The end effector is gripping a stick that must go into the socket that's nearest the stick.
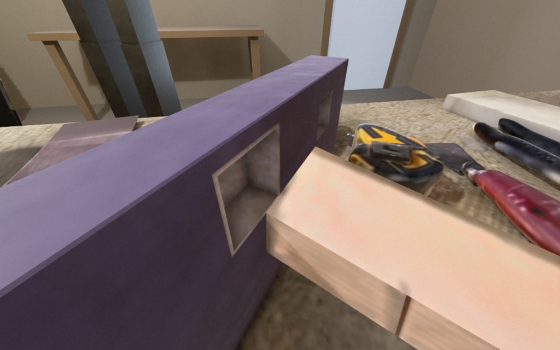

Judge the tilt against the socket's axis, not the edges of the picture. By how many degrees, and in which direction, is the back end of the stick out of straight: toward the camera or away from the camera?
6°, away from the camera

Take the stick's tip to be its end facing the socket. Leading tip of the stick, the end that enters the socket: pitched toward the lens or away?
Toward the lens

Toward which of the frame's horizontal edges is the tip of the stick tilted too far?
Toward the top edge

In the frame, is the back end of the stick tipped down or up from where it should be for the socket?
down

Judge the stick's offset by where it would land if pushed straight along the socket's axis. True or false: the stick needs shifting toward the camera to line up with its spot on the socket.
False

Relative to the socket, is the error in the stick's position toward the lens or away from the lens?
Toward the lens

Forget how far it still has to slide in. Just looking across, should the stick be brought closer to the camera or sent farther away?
farther away
